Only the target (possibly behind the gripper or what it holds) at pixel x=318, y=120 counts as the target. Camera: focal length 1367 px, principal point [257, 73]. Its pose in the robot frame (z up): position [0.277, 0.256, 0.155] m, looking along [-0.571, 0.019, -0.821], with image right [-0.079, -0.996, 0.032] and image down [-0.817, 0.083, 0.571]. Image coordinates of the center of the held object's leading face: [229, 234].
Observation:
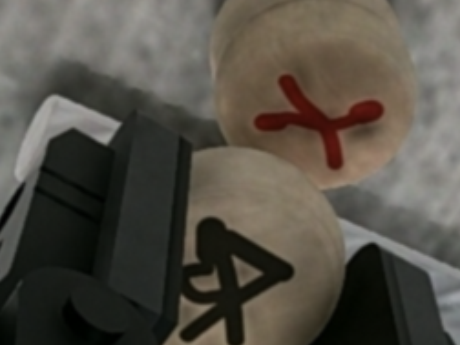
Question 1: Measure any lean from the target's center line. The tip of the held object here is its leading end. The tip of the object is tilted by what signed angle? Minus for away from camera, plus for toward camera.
-11°

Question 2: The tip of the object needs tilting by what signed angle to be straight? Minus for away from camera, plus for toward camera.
+11°

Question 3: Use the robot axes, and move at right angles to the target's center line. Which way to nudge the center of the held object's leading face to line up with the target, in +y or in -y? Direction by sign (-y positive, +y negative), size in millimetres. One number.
11

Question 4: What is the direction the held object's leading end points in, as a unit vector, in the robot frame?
[-0.20, 0.01, -0.98]

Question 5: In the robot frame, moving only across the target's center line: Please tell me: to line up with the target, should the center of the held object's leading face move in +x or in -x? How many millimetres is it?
+x, 4 mm

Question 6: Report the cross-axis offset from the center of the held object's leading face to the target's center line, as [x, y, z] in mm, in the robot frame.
[3.6, -11.4, 0.0]

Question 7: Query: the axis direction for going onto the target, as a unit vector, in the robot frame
[0.00, 0.00, -1.00]

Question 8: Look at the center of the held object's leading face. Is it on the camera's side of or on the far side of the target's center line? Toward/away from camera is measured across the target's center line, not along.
Far side

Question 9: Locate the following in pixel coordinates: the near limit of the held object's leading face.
[221, 141]

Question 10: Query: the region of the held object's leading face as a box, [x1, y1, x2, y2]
[125, 141, 334, 323]

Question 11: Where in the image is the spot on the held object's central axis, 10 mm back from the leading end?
[230, 282]

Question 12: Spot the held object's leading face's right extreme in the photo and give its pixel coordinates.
[334, 227]

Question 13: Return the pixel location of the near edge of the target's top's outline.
[315, 39]

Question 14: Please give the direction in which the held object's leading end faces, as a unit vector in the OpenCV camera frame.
[-0.02, -0.40, 0.92]

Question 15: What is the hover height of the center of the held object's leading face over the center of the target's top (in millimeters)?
15 mm

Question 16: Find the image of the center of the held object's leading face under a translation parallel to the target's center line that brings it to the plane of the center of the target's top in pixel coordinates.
[227, 151]

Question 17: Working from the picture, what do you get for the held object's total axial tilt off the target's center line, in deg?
11 degrees
